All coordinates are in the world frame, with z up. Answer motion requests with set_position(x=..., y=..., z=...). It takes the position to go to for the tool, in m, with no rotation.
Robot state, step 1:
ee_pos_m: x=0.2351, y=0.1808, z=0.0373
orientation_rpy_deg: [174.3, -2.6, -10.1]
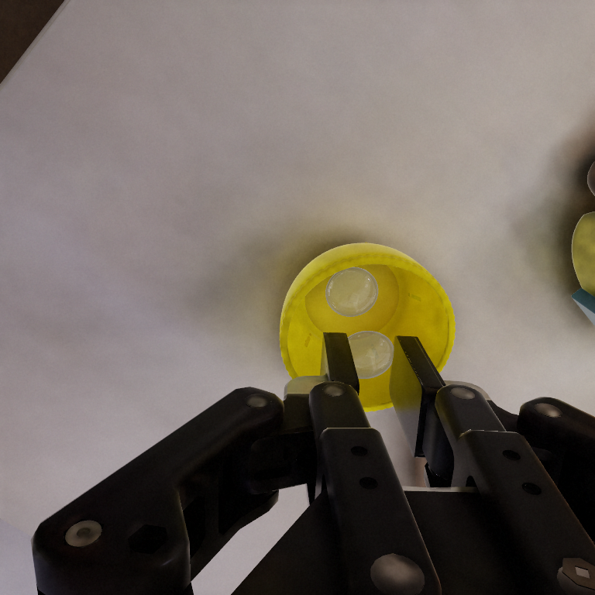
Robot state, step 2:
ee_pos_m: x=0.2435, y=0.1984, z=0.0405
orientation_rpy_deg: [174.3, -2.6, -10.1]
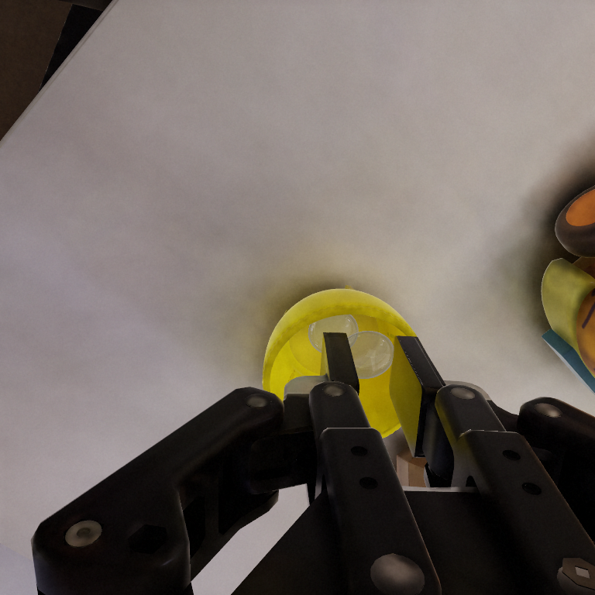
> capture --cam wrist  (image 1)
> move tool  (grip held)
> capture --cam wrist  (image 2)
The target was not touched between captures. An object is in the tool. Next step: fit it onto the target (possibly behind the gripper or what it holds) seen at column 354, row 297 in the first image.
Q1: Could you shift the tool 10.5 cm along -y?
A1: set_position(x=0.2435, y=0.0934, z=0.0405)
